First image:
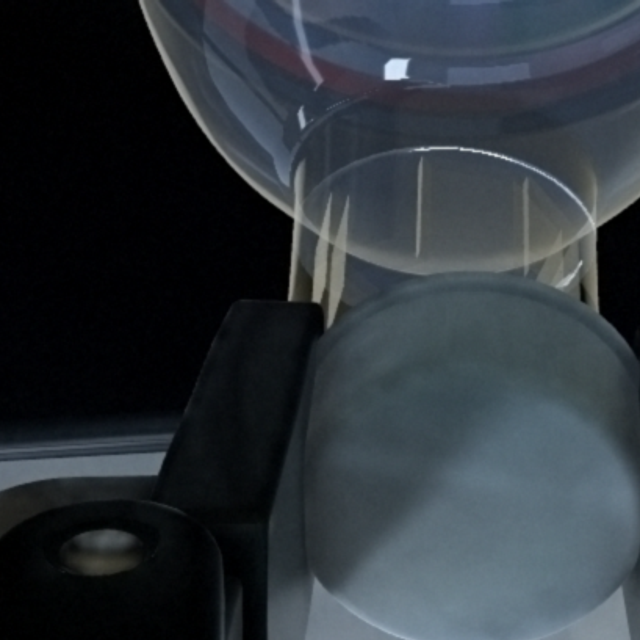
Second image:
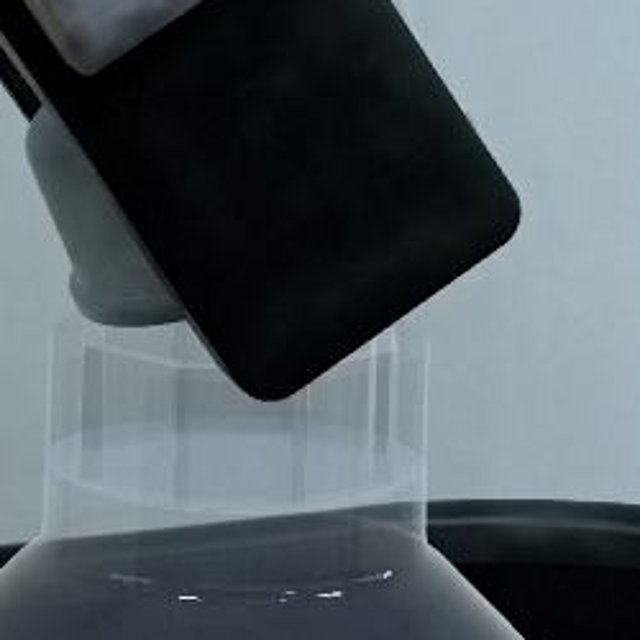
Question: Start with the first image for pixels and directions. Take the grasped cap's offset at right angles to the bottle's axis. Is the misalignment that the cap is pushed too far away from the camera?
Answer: Yes
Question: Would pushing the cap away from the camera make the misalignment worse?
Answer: Yes
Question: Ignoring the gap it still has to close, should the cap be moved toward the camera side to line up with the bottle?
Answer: Yes
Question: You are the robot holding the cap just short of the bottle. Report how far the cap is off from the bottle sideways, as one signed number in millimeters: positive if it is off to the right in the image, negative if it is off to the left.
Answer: +2.5 mm
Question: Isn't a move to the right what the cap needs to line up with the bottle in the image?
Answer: No
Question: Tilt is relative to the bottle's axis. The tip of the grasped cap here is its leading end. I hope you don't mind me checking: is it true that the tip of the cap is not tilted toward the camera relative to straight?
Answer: Yes
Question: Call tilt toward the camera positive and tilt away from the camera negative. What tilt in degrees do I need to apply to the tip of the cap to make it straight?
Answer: +26°
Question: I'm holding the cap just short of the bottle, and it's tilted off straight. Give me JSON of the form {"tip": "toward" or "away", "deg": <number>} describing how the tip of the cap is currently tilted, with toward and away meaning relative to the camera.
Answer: {"tip": "away", "deg": 26}
